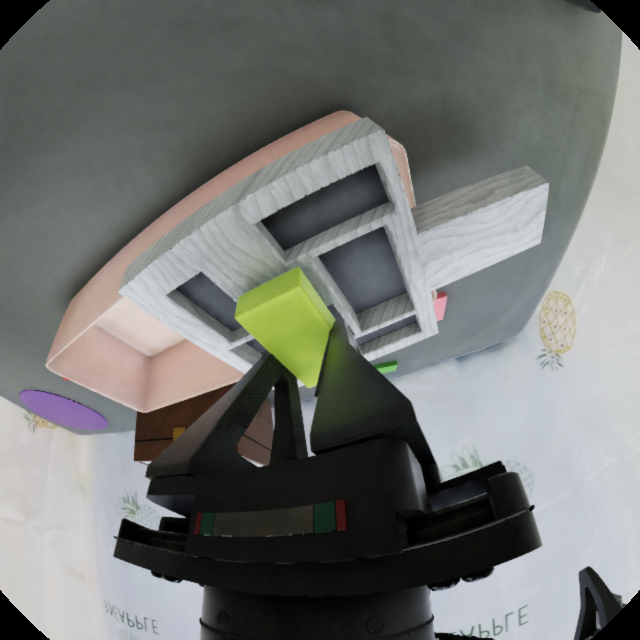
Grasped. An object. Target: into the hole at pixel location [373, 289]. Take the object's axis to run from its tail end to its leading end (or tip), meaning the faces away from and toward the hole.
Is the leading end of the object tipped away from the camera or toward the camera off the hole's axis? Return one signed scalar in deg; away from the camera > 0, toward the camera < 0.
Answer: 9
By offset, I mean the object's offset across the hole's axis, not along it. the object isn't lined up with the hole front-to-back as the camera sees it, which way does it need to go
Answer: forward, toward the camera
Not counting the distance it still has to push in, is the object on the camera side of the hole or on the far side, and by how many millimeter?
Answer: On the far side, 3.1 mm.
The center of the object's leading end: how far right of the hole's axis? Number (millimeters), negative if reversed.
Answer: -34.5
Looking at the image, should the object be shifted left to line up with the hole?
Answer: No
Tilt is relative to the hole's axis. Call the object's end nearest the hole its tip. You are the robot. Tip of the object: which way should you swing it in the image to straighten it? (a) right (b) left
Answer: b
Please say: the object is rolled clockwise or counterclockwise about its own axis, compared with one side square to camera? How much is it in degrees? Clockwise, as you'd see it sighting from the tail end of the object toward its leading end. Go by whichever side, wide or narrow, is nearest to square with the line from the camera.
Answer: Counterclockwise, 26°
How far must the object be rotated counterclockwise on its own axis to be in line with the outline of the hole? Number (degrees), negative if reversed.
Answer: -1
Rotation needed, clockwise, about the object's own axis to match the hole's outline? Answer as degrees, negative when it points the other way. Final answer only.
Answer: 1
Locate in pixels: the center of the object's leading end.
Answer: x=303, y=326
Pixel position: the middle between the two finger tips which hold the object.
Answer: x=312, y=343
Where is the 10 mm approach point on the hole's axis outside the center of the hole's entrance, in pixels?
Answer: x=379, y=306
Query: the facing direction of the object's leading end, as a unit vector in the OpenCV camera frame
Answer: [-0.09, -0.70, 0.71]
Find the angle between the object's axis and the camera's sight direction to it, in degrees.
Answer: 46°
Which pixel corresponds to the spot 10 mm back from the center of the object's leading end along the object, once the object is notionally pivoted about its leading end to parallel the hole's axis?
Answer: x=306, y=344
